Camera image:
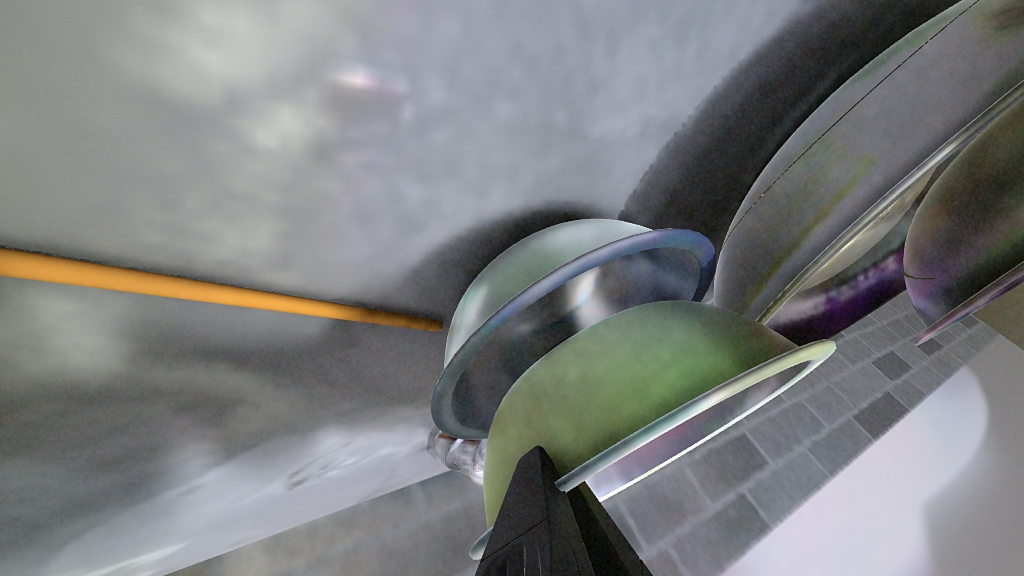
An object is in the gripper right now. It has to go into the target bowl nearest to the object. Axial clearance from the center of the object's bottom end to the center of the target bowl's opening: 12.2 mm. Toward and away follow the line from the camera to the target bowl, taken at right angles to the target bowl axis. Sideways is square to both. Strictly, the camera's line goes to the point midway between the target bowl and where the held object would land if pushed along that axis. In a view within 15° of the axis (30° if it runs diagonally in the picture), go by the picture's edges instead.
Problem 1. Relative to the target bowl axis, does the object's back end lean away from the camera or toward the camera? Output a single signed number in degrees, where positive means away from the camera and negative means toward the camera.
1
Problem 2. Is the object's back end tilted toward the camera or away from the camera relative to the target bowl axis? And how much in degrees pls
1° away
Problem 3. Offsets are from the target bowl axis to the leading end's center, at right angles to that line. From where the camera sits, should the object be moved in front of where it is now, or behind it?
behind
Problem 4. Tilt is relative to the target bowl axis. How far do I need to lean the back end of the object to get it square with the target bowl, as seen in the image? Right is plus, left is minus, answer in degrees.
2°
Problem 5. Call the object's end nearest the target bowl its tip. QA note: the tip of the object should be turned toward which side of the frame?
Left
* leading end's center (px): (592, 366)
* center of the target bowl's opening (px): (583, 354)
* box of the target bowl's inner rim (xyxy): [450, 248, 703, 432]
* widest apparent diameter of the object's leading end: 210 px
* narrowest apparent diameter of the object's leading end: 64 px
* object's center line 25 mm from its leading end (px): (620, 410)
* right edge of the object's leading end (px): (681, 311)
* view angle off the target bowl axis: 70°
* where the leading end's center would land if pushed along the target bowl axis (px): (579, 347)
